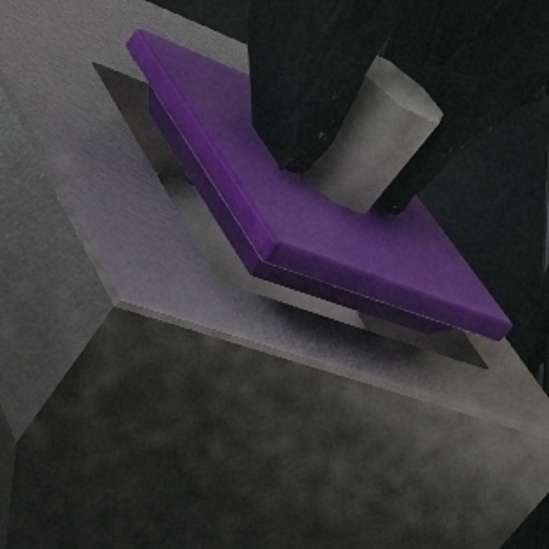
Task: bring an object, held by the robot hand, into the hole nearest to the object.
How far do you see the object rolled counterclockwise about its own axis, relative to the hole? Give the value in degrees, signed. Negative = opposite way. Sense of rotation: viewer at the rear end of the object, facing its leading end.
3
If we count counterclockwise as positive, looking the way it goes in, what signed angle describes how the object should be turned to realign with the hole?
-3°
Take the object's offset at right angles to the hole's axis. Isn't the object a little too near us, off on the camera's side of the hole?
Yes
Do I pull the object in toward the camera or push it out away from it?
Push it out away from the camera, 10.0 mm.
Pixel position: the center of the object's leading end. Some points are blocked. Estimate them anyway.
[287, 224]
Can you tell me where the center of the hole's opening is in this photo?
[289, 214]
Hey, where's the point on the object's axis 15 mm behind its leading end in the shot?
[346, 151]
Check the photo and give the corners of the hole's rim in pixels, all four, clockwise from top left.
[89, 60], [344, 162], [491, 371], [218, 281]
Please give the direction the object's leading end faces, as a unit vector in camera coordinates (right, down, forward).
[-0.58, 0.73, 0.36]
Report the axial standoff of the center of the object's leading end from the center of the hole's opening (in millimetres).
2.1
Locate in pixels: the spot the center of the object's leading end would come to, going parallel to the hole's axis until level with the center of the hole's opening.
[280, 235]
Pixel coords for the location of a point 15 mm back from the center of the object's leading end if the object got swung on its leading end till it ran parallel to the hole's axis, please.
[344, 149]
